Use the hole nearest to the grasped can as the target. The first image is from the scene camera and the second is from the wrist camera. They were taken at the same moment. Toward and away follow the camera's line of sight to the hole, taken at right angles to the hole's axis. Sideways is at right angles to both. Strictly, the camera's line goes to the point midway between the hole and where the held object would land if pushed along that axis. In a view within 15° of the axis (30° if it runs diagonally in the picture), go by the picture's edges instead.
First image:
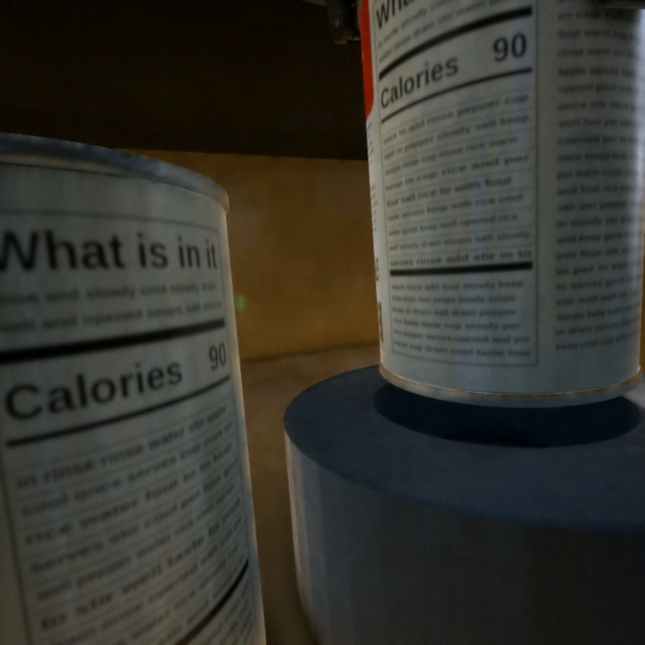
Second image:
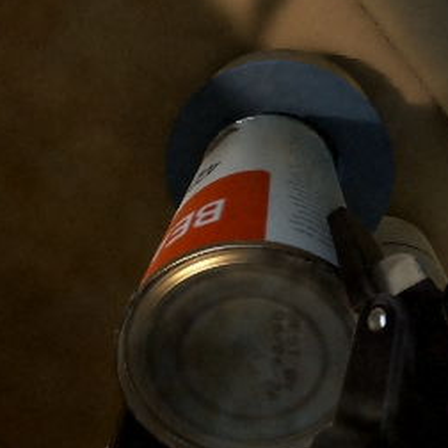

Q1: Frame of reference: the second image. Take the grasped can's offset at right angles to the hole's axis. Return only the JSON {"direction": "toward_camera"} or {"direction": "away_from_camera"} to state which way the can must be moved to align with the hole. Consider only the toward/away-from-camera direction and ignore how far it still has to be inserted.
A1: {"direction": "away_from_camera"}
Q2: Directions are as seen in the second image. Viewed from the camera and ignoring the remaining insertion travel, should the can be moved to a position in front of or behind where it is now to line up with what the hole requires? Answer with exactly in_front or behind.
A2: behind
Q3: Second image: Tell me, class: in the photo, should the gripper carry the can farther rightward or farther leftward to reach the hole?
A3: It should carry it farther rightward.
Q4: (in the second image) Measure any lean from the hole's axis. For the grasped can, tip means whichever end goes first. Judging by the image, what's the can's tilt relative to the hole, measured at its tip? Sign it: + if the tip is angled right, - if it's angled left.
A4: -3°
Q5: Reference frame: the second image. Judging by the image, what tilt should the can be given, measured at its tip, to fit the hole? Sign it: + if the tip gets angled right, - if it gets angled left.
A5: 3°
